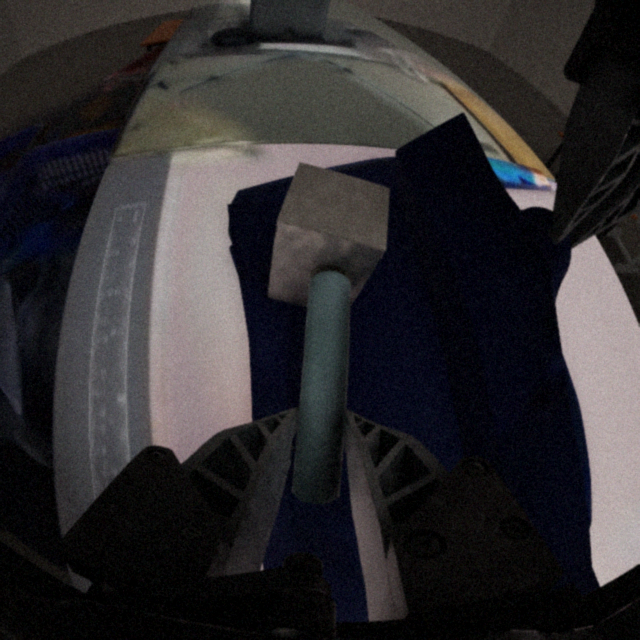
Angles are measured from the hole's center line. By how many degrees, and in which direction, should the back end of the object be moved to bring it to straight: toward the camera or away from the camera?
6°, toward the camera

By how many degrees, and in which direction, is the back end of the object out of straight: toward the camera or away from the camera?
6°, away from the camera

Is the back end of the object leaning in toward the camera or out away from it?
away

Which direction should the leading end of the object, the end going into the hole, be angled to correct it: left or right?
right

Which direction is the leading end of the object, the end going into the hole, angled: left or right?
left

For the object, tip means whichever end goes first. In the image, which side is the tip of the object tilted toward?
Left

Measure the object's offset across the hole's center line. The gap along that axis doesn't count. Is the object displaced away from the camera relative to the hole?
No
